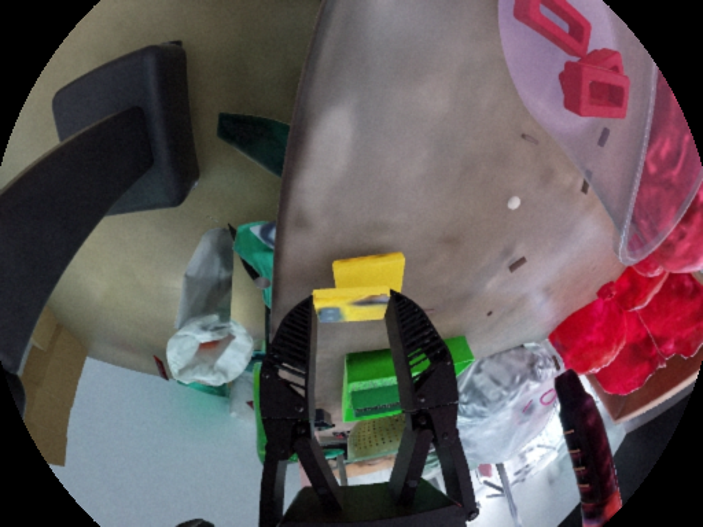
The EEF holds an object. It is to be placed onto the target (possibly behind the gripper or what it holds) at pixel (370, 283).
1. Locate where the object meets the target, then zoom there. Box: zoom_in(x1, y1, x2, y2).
zoom_in(240, 190, 470, 420)
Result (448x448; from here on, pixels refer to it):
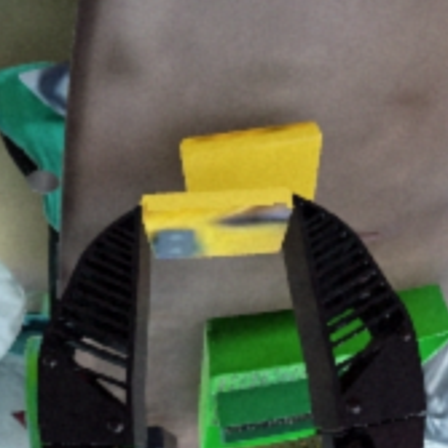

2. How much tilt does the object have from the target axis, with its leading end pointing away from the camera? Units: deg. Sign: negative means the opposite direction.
-9

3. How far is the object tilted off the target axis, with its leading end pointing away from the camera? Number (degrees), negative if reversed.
-9

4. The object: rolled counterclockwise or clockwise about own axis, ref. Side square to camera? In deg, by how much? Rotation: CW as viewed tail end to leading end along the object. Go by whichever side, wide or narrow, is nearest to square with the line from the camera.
2° clockwise

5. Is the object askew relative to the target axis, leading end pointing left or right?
right

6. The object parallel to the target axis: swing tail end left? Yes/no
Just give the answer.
no

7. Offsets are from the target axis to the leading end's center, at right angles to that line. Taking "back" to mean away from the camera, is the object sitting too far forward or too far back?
too far back

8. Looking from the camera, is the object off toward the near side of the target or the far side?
Far side

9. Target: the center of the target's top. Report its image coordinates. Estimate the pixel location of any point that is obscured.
[254, 182]

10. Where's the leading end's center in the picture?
[216, 215]

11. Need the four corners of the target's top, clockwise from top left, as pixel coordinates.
[181, 155], [324, 135], [314, 204], [192, 222]

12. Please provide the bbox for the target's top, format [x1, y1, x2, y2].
[181, 135, 324, 222]

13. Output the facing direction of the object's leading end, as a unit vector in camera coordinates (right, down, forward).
[-0.06, -0.82, 0.57]

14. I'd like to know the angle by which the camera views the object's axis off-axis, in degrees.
64

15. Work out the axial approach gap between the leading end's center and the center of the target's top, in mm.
7.3

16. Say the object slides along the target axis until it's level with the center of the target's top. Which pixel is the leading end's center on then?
[212, 196]

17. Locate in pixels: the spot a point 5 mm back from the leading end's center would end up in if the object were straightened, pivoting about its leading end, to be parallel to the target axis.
[218, 229]
